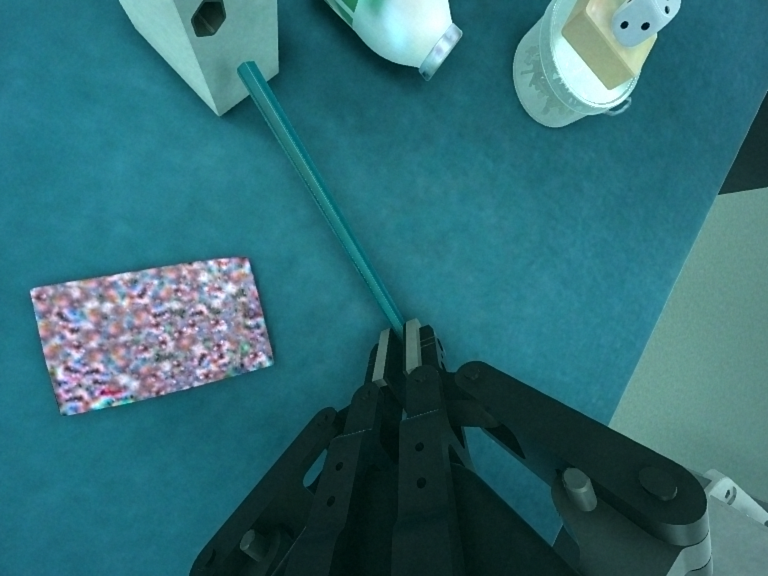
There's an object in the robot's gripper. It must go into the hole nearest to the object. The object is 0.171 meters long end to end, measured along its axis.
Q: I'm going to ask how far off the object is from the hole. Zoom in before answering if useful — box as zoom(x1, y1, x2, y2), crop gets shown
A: zoom(160, 0, 360, 200)
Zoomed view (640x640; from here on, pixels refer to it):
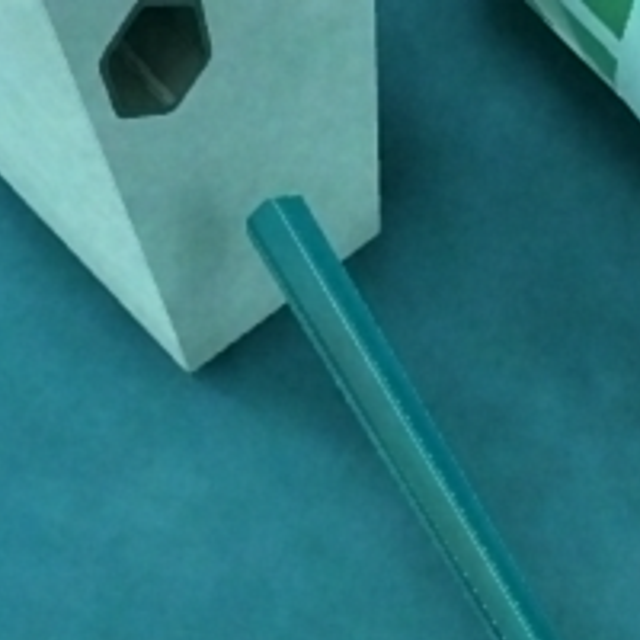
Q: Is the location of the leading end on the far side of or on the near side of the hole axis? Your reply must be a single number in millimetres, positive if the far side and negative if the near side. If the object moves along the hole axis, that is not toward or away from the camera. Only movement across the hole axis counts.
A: 10
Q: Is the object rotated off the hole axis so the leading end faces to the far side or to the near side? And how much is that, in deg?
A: 6° to the near side
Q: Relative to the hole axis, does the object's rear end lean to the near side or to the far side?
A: far side
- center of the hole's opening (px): [157, 59]
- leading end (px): [271, 210]
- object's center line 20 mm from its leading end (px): [384, 401]
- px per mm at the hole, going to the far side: 8.3
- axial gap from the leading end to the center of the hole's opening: 10 mm
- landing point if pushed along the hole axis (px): [196, 124]
